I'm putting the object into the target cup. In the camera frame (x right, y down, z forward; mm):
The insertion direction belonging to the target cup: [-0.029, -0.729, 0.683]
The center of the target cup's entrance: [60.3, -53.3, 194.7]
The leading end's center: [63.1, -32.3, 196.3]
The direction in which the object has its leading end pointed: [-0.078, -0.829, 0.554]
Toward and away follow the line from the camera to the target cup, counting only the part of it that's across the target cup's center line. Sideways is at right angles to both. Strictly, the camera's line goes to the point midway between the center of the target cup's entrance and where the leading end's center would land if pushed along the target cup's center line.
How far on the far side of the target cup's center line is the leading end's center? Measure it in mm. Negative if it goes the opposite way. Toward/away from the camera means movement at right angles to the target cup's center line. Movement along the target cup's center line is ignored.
+14.6

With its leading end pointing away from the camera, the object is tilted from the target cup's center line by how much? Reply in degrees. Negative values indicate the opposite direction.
-10

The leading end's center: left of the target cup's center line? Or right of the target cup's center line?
Left
